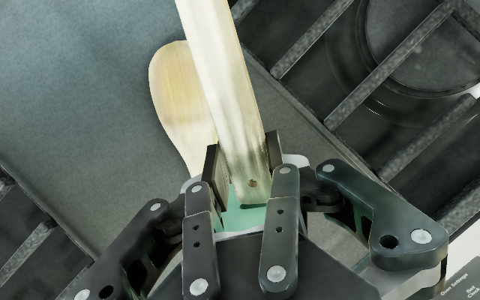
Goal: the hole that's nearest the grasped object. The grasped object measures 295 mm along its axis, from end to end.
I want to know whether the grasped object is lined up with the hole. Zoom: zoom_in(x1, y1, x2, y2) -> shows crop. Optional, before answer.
zoom_in(160, 60, 350, 250)
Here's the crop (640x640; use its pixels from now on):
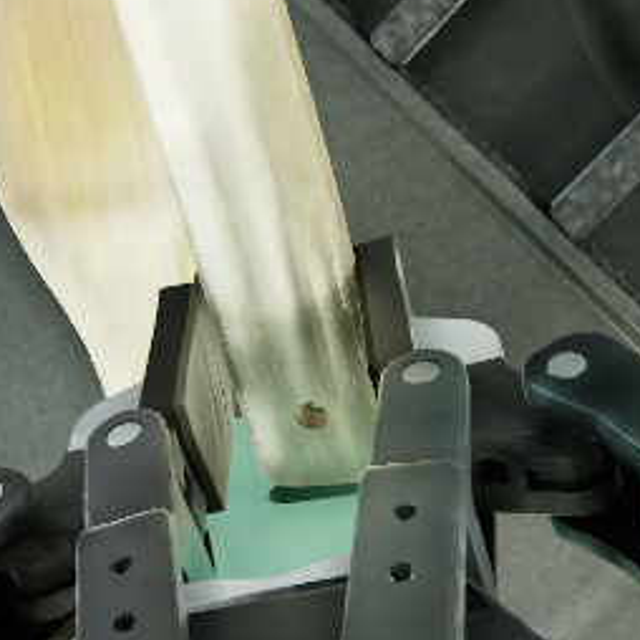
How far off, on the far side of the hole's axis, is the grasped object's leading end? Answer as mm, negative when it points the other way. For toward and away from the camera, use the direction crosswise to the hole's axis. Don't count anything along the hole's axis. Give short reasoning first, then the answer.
Leading end at [332, 473], hole at [336, 485]
Gap along the axis ≈ 1.8 mm
Pushed straight in, it lands at [334, 481]
Its miss has a component of 4.5 px farther from the camera
Scale that way ≈ 2.92 px/mm
Offset = 4.5 / 2.92 = 1.5 mm
Answer: 1.5
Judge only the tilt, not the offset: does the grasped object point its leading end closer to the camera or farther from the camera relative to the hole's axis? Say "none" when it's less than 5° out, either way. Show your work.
If it were straight, the grasped object would be seen about 57° from end-on
It's seen about 43° from end-on
Its tail end leans 57 - 43 = 14° closer to the camera, so its leading end points farther from the camera
Answer: farther
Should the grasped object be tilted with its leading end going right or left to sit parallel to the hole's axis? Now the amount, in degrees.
right, 1°
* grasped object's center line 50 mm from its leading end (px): [269, 270]
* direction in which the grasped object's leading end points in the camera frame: [0.24, 0.76, 0.61]
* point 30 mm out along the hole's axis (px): [292, 350]
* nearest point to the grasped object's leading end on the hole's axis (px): [334, 477]
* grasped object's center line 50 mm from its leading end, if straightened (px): [254, 239]
